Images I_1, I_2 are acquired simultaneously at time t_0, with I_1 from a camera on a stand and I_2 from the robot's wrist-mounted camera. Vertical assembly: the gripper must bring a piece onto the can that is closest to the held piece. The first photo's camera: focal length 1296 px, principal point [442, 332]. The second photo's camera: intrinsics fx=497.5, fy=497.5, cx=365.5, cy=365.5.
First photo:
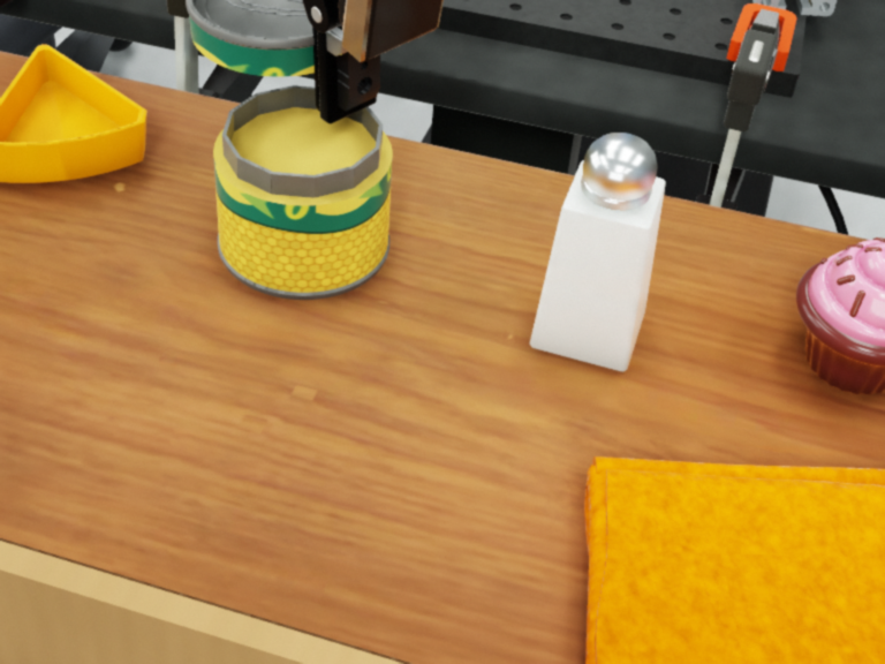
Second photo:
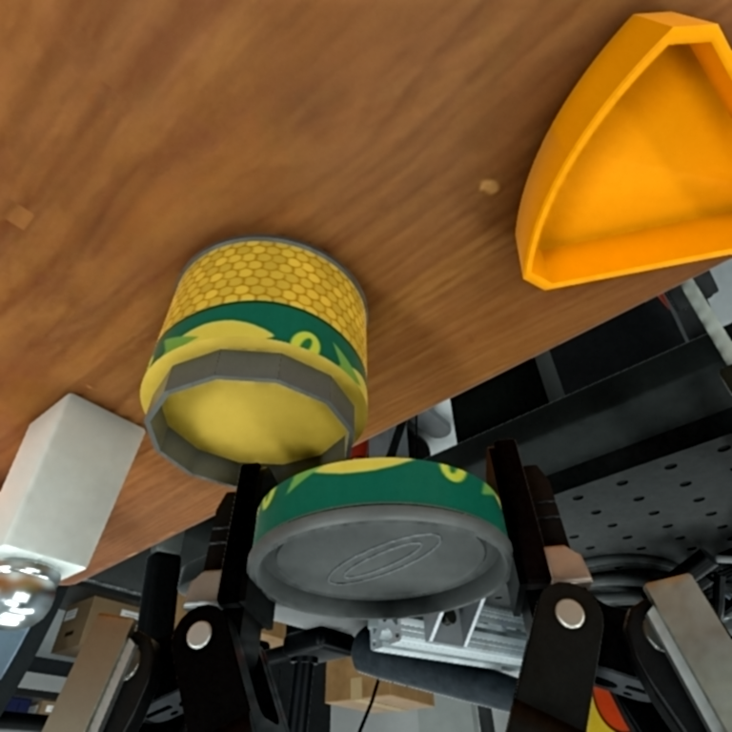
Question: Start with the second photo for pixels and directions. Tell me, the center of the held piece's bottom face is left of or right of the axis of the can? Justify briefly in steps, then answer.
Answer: Leading end at [379, 523], can at [253, 441]
Gap along the axis ≈ 19.5 mm
Pushed straight on, it lands at [377, 458]
Its miss has a component of 124.9 px right
Scale that way ≈ 3.59 px/mm
Offset = 124.9 / 3.59 = 34.8 mm
So: Right

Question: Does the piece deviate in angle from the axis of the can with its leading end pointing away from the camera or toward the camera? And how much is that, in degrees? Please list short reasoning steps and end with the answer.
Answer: If it were straight, the piece would be seen about 66° from end-on
It's seen about 65° from end-on
Its tail end leans 66 - 65 = 1° toward the camera, so its leading end points away from the camera
So: 1° away

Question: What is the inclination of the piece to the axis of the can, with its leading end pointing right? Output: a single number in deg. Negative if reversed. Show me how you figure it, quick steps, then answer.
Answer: Leading end at [379, 523]
10 mm back along its center line: [380, 561]
If it were straight, that would be at [380, 562]
The difference has a component of 0.2 px right
At about 4.01 px/mm, that's 0.2 / 4.01 = 0.0 mm
Its tail end leans asin(0.0 / 10) = 0° that way
So: 0

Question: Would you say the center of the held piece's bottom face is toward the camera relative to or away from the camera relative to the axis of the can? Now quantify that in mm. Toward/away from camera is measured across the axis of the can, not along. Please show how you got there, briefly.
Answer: The second photo: leading end at [379, 523], can at [253, 441]
The first photo: leading end at [280, 28], can at [303, 129]
Let g be the gap along the axis, d the offset away from the second photo's camera, and s the offset to the right in the second photo
s ≈ 34.8 mm
In the second photo it looks 16.8 mm out along the axis: 0.84 g + 0.53 d - 0.08 s = 16.8
In the first photo it looks -8.0 mm across the axis (right is positive): 0.92 d - 0.38 s = -8.0
Solving: g = 19.7 mm, d = 5.7 mm
So: 5.7 mm away
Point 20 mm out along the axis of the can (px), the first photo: [303, 80]
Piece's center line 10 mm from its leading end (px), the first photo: [278, 3]
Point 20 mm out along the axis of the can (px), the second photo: [241, 510]
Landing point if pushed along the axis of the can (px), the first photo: [281, 75]
